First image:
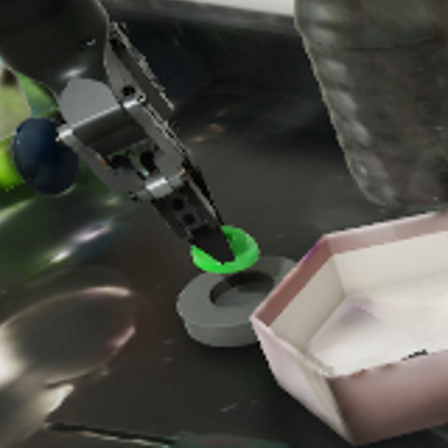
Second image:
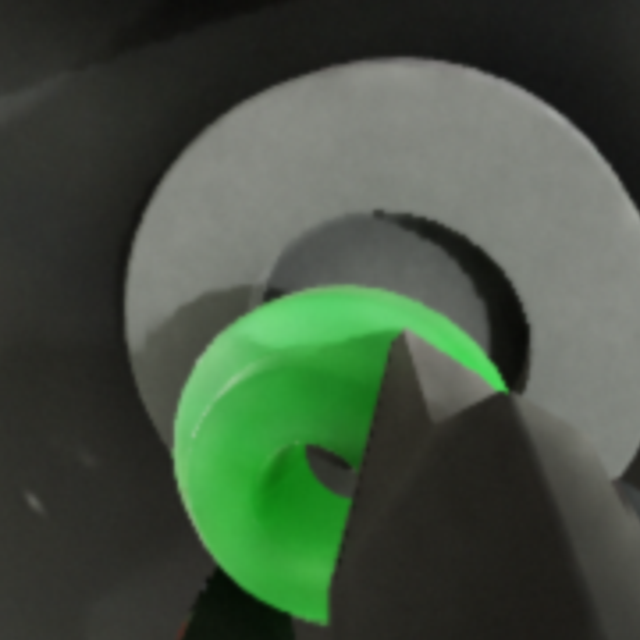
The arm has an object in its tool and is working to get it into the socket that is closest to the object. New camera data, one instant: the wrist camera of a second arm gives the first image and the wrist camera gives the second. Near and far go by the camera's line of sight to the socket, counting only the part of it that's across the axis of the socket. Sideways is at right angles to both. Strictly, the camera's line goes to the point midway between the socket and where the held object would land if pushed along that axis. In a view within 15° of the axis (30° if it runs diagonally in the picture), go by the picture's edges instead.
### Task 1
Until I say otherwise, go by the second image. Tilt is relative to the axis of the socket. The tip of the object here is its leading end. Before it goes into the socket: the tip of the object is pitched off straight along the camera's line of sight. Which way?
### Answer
Away from the lens
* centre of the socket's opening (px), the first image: [241, 289]
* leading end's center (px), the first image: [226, 256]
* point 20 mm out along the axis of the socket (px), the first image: [229, 260]
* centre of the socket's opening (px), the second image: [384, 353]
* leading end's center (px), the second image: [353, 452]
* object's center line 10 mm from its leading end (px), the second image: [319, 490]
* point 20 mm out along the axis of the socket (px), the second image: [354, 432]
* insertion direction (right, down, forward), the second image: [0.19, -0.22, 0.96]
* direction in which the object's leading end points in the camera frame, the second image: [0.30, -0.05, 0.95]
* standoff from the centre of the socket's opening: 22.7 mm
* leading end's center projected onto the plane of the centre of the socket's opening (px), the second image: [387, 359]
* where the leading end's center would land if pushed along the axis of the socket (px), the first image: [240, 289]

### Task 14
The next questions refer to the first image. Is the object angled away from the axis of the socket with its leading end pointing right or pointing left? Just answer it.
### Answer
left
